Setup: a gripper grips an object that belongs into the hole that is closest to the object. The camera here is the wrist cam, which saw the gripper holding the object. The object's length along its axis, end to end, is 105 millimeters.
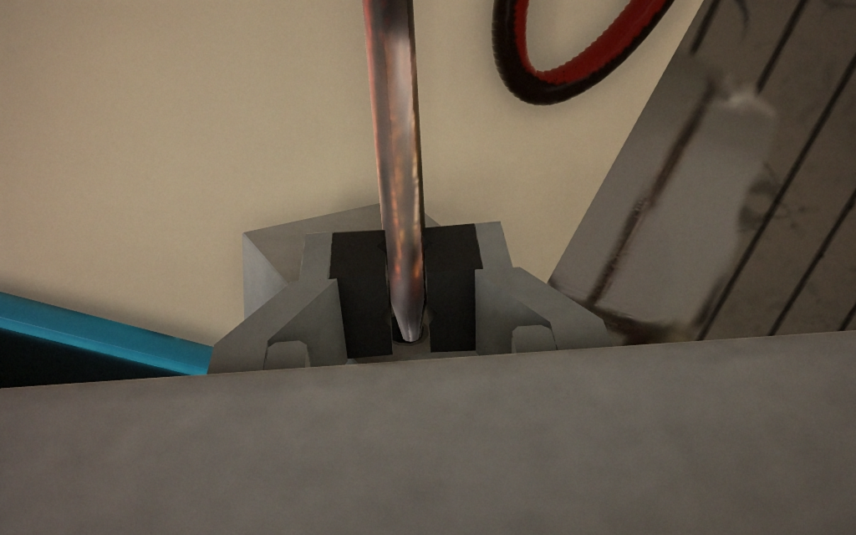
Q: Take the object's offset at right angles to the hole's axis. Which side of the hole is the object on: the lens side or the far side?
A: the lens side
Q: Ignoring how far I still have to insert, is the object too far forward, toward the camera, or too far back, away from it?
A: It's too far forward.
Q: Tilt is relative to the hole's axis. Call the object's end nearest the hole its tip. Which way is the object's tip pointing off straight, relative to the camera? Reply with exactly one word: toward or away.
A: toward
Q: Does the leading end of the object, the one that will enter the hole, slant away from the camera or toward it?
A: toward
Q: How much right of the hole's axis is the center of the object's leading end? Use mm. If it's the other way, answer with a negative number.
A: 1.9
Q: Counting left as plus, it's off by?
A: -1.9 mm
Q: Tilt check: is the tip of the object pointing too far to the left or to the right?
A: right
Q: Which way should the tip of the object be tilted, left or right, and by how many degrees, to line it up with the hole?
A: Left, 9 degrees
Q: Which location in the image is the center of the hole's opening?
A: [402, 329]
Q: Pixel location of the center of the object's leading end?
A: [411, 336]
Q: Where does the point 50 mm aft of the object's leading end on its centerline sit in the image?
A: [392, 87]
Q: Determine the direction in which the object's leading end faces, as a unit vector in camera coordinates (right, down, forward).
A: [0.05, 0.88, 0.47]
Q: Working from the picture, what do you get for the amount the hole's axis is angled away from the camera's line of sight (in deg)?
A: 54°
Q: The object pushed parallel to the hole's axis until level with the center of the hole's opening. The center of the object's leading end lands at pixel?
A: [409, 358]
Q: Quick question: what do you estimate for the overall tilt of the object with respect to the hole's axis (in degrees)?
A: 10°
